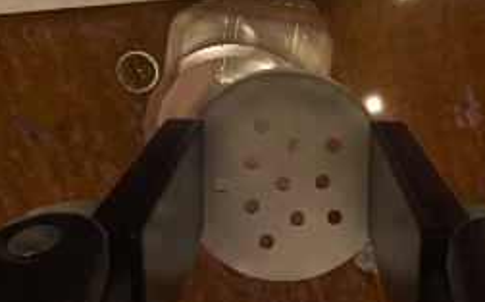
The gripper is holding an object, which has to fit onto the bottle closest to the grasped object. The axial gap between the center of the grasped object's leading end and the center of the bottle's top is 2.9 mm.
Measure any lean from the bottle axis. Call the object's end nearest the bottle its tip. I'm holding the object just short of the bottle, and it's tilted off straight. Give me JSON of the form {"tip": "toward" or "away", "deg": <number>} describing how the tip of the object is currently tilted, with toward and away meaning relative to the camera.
{"tip": "away", "deg": 7}

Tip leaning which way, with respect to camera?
Away from the camera.

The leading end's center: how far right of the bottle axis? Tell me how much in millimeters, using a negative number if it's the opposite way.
11.6

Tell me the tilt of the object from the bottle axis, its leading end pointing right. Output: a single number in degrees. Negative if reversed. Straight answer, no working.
1

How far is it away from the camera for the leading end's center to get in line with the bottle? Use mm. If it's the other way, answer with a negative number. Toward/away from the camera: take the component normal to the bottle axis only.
-4.0

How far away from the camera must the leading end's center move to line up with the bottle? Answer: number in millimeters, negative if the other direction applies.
-4.0

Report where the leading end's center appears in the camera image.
[285, 164]

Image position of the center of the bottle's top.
[234, 132]

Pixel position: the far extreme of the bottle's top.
[221, 214]

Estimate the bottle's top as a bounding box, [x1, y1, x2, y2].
[143, 44, 323, 214]

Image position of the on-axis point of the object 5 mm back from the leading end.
[284, 172]

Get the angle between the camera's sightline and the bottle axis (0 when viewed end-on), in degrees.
22 deg

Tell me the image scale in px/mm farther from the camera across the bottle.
4.5

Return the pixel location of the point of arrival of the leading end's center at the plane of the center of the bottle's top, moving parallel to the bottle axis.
[285, 158]

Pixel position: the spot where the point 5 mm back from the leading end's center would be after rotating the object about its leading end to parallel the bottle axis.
[284, 175]
